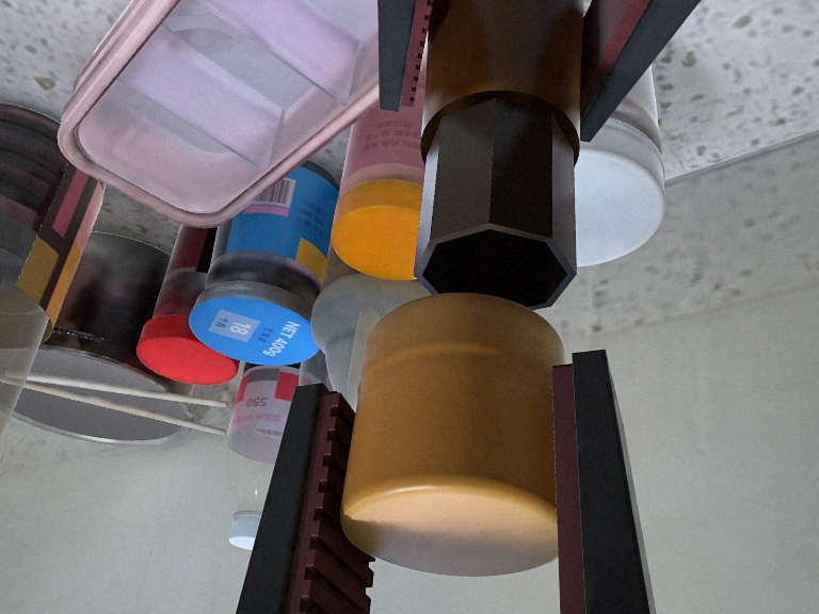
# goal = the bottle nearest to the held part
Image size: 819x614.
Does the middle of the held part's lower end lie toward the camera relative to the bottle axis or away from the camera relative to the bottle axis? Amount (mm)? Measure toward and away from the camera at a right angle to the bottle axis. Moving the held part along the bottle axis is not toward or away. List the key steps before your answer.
Leading end at [464, 353], bottle at [493, 275]
Gap along the axis ≈ 14.9 mm
Pushed straight on, it lands at [469, 280]
Its miss has a component of 5.9 px away from the camera
Scale that way ≈ 3.23 px/mm
Offset = 5.9 / 3.23 = 1.8 mm
Final answer: 1.8 mm away
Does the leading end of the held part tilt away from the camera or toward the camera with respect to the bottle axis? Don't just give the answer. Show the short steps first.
If it were straight, the held part would be seen about 61° from end-on
It's seen about 55° from end-on
Its rear end leans 61 - 55 = 6° toward the camera, so its leading end points away from the camera
Final answer: Away
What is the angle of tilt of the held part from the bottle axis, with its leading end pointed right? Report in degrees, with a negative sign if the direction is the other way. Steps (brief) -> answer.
Leading end at [464, 353]
30 mm back along its center line: [456, 524]
If it were straight, that would be at [452, 530]
The difference has a component of 3.5 px right
At about 6.87 px/mm, that's 3.5 / 6.87 = 0.5 mm
Its rear end leans asin(0.5 / 30) = 1° that way, so its leading end points left
Final answer: -1
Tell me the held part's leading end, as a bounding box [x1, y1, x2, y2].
[366, 291, 564, 404]
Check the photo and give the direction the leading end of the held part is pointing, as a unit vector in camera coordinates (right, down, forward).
[0.08, -0.79, 0.61]
